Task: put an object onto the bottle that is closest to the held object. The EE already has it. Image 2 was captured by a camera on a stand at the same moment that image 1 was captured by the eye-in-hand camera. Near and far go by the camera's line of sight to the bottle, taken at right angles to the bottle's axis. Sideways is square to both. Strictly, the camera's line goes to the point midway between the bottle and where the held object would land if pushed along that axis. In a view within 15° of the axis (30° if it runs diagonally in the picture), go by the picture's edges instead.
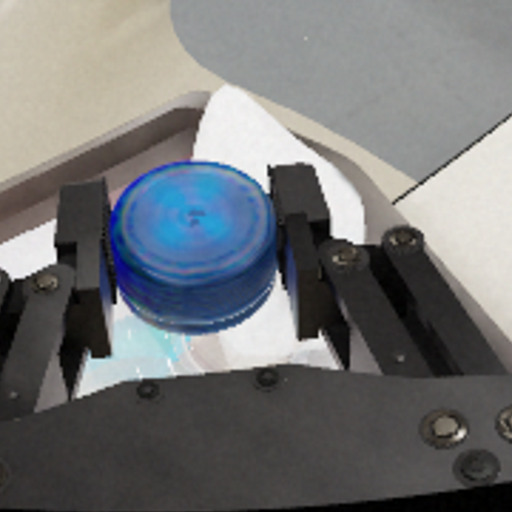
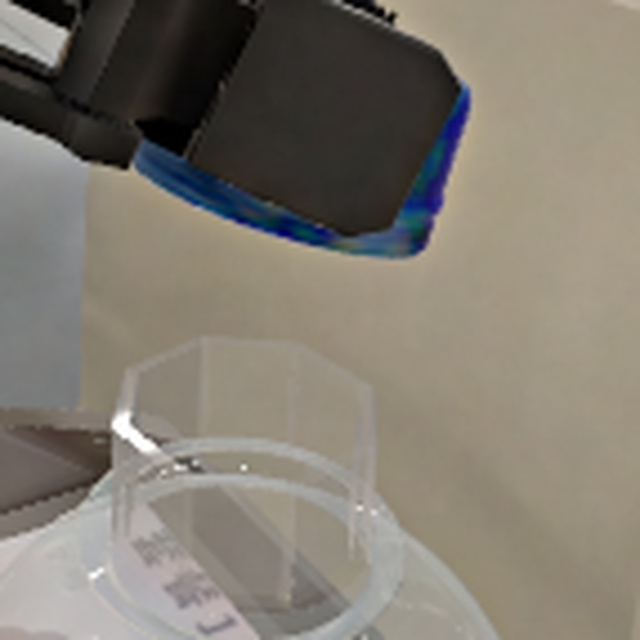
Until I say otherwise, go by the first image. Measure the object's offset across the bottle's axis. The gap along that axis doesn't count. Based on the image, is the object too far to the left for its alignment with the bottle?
Yes
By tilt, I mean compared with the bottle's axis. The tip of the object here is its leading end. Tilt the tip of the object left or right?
Left
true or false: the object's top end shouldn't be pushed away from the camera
true
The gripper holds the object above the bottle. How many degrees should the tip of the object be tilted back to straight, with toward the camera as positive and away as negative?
-5°
